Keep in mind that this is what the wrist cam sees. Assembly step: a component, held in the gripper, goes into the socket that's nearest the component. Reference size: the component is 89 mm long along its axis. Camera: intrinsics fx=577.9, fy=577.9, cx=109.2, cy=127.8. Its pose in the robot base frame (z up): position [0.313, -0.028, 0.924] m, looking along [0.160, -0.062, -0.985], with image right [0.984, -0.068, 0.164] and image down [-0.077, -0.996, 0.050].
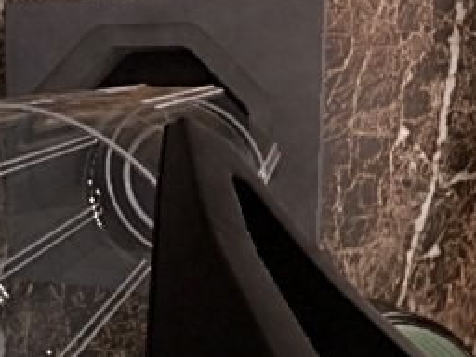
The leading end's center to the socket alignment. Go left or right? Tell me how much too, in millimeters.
left, 16 mm
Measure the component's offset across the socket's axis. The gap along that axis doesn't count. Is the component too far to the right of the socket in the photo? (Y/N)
Y
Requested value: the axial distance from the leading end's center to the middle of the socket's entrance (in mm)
8 mm
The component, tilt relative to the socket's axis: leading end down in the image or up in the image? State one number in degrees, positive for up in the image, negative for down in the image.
8
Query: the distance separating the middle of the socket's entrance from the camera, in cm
20.3 cm
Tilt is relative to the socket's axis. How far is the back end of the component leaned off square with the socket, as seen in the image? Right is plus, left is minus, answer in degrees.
-9°
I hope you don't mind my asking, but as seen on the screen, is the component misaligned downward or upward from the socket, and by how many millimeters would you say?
Downward, 8 mm
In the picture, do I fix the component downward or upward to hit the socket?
Fix it upward in the picture.
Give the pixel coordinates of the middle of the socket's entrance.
(142, 150)
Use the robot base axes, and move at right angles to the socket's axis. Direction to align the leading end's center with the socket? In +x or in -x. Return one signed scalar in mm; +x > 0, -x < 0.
-13
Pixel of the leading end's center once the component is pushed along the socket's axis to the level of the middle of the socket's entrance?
(186, 176)
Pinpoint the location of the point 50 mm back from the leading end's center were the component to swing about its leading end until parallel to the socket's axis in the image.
(143, 213)
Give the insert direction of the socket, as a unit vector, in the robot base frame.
[0.46, 0.00, -0.89]
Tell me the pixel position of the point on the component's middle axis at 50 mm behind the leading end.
(113, 237)
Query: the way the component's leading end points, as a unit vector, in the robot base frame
[0.60, 0.13, -0.79]
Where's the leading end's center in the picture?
(182, 180)
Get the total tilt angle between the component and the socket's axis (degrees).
12°
